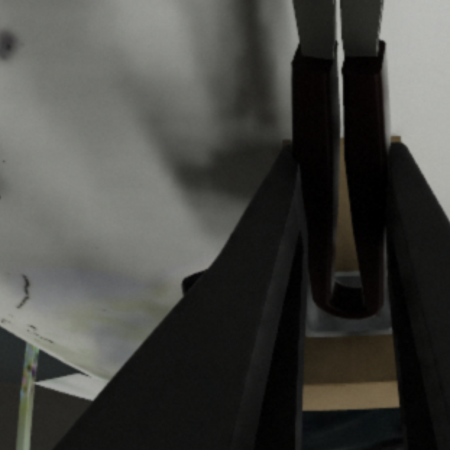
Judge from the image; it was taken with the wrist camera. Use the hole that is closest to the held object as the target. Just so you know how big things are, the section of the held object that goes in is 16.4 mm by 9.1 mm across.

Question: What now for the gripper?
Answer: Swing the held object's rear end 10.4 deg to the near side, pivoting on its leading end. Twist it 9.3 deg counterclockwise, as seen from its rear end. Move the held object 2 mm to the far side. Then guide it straight in.
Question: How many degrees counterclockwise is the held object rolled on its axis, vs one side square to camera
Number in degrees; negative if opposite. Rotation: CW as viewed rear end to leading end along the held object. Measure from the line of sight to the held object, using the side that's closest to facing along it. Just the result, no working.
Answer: -10.1
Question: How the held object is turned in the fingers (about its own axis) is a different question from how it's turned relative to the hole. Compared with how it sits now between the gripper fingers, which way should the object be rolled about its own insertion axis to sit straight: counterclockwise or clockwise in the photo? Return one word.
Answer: counterclockwise
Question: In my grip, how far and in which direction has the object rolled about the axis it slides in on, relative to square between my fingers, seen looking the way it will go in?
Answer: 8.2° clockwise
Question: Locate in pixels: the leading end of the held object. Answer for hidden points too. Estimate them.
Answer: x=350, y=307
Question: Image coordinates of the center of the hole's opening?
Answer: x=349, y=303
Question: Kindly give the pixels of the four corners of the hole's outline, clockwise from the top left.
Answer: x=305, y=277, x=391, y=274, x=396, y=328, x=305, y=332
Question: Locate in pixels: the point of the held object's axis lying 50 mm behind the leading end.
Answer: x=343, y=164
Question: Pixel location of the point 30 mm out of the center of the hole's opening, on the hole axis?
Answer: x=346, y=254
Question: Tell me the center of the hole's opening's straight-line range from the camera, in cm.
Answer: 14.4 cm
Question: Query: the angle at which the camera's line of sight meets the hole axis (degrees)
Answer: 19.2 deg
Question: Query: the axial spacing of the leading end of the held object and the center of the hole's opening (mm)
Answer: 4 mm
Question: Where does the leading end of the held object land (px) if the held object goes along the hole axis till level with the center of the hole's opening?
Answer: x=350, y=312
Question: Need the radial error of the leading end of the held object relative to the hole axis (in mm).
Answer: 2 mm
